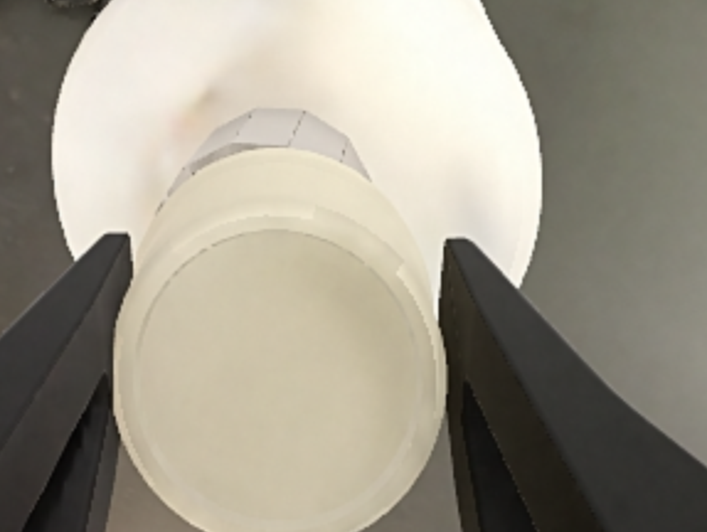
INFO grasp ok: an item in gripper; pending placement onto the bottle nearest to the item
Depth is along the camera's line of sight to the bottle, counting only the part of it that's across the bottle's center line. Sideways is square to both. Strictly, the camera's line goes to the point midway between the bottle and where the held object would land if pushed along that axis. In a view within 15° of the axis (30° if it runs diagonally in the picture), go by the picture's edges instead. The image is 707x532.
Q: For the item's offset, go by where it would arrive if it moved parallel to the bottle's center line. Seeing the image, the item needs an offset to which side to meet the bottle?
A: The left
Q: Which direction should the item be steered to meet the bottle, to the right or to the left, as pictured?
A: It should be steered to the left.
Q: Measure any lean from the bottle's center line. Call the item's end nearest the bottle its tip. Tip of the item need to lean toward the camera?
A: Yes
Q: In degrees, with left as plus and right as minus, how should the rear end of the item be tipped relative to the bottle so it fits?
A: +5°
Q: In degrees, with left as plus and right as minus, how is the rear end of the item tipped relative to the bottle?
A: -5°
